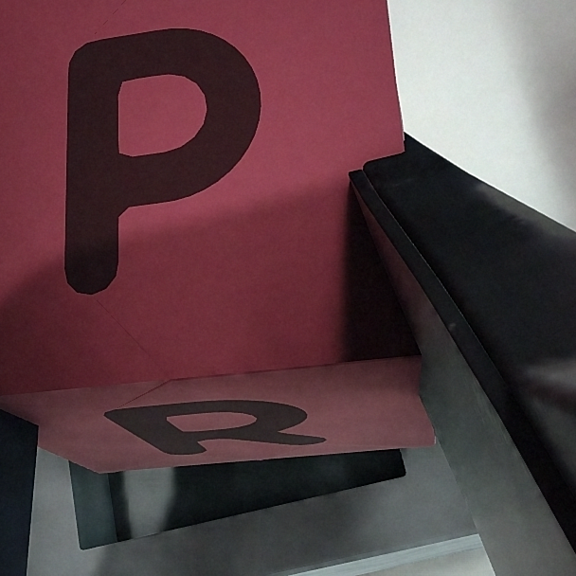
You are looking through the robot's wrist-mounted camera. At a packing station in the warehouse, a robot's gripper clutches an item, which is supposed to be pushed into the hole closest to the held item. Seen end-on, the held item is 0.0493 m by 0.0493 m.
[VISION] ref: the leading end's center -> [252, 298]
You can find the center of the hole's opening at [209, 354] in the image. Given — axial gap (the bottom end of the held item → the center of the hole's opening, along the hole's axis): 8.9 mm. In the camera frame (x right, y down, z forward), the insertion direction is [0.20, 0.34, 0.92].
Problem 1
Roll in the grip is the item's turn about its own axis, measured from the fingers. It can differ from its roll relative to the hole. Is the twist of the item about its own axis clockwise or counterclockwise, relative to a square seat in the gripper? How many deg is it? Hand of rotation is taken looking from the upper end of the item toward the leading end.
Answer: clockwise, 8°

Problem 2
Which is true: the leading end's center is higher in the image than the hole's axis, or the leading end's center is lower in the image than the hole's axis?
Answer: higher

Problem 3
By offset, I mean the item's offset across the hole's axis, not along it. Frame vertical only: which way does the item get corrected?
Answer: Toward the bottom

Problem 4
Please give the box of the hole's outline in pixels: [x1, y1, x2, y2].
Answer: [41, 174, 407, 551]

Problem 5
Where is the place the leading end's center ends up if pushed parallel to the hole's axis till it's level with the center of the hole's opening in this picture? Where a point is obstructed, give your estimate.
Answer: [262, 315]

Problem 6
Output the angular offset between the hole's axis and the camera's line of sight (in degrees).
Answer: 20°

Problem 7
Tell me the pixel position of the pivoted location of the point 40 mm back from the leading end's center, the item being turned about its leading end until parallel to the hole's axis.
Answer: [188, 188]

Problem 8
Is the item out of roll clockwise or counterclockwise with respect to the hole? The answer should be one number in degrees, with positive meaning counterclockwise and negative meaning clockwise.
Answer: -9

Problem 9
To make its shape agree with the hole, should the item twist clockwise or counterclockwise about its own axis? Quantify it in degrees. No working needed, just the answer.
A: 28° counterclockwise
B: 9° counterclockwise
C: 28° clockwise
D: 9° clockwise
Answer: B

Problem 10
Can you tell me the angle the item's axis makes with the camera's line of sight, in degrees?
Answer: 21°

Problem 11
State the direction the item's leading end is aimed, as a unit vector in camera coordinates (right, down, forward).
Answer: [0.20, 0.34, 0.92]
